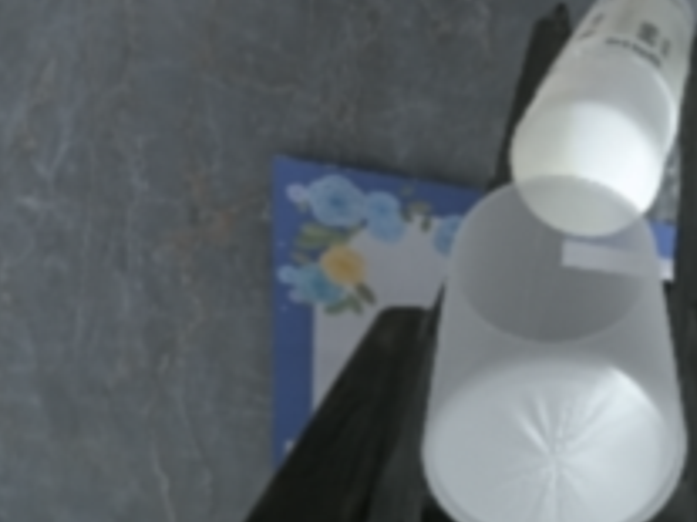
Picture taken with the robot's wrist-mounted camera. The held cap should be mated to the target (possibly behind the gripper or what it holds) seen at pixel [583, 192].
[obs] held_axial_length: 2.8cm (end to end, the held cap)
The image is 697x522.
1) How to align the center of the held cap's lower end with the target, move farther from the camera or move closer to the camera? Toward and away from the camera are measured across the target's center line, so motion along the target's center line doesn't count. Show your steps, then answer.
Leading end at [554, 263], target at [583, 192]
Gap along the axis ≈ 22.8 mm
Pushed straight on, it lands at [584, 160]
Its miss has a component of 30.7 px closer to the camera
Scale that way ≈ 5.78 px/mm
Offset = 30.7 / 5.78 = 5.3 mm
Answer: Farther
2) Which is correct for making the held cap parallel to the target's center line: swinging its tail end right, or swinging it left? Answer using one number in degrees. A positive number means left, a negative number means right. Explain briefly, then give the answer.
Leading end at [554, 263]
20 mm back along its center line: [554, 394]
If it were straight, that would be at [516, 392]
The difference has a component of 37.5 px right
At about 9.82 px/mm, that's 37.5 / 9.82 = 3.8 mm
Its tail end leans asin(3.8 / 20) = 11° that way, so its leading end points left
Answer: 11
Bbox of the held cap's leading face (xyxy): [449, 174, 657, 346]
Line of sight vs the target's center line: 36°
